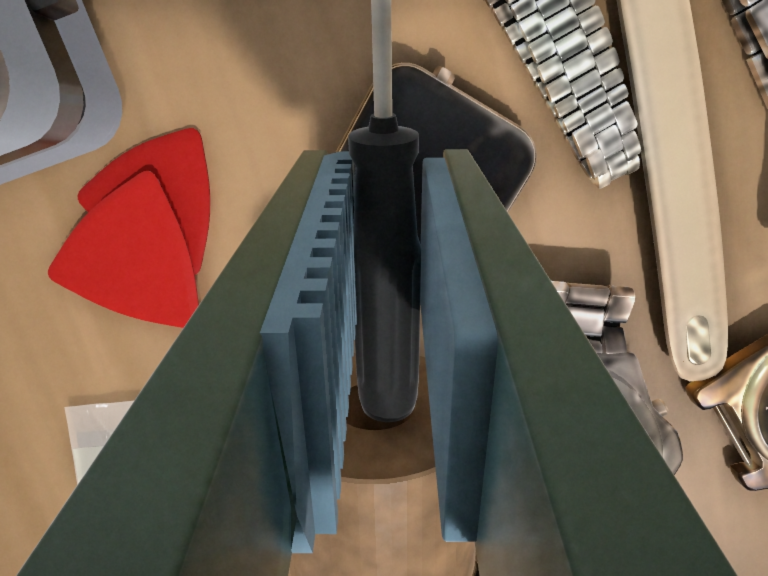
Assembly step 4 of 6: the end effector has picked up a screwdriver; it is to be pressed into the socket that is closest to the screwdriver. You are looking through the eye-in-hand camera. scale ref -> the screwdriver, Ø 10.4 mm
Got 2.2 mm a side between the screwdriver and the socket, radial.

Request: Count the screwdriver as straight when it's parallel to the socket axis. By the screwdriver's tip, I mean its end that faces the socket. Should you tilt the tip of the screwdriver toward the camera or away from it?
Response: toward

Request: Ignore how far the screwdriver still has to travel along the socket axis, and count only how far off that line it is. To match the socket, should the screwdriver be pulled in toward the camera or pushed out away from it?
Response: Pushed out

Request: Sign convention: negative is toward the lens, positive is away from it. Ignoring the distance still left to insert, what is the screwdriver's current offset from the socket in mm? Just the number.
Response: -4.5

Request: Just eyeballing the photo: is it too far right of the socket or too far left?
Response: It's too far right.
